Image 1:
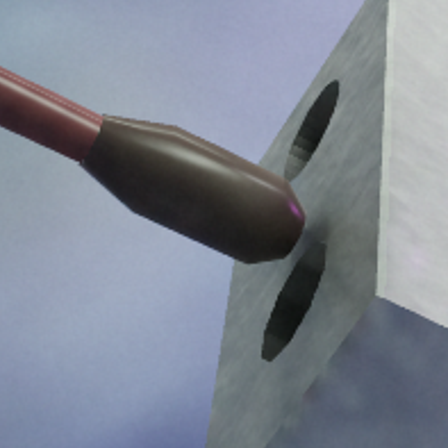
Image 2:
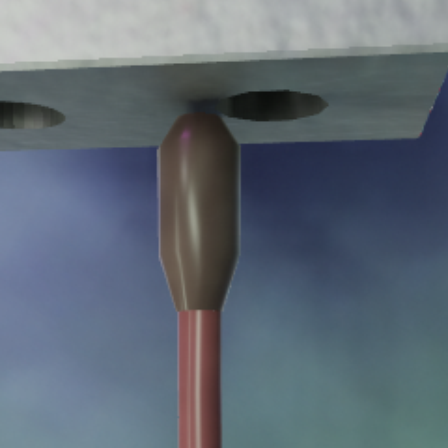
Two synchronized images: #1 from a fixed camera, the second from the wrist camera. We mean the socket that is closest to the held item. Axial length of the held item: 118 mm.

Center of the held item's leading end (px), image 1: (293, 235)
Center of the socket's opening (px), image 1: (293, 300)
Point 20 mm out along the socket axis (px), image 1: (84, 204)
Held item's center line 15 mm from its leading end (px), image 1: (143, 164)
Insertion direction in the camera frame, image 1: [0.83, 0.42, 0.38]
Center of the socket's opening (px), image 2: (271, 106)
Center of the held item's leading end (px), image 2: (198, 118)
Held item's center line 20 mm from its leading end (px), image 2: (199, 311)
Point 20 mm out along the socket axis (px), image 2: (268, 299)
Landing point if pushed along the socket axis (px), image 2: (198, 105)
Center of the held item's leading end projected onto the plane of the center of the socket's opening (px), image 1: (305, 240)
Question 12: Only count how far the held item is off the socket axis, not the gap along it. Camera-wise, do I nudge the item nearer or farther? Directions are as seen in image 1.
nearer
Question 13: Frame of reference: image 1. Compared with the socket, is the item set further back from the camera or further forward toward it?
Further back
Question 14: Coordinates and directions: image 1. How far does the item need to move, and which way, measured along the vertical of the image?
5.4 mm toward the bottom
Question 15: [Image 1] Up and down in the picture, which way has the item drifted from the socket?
Up
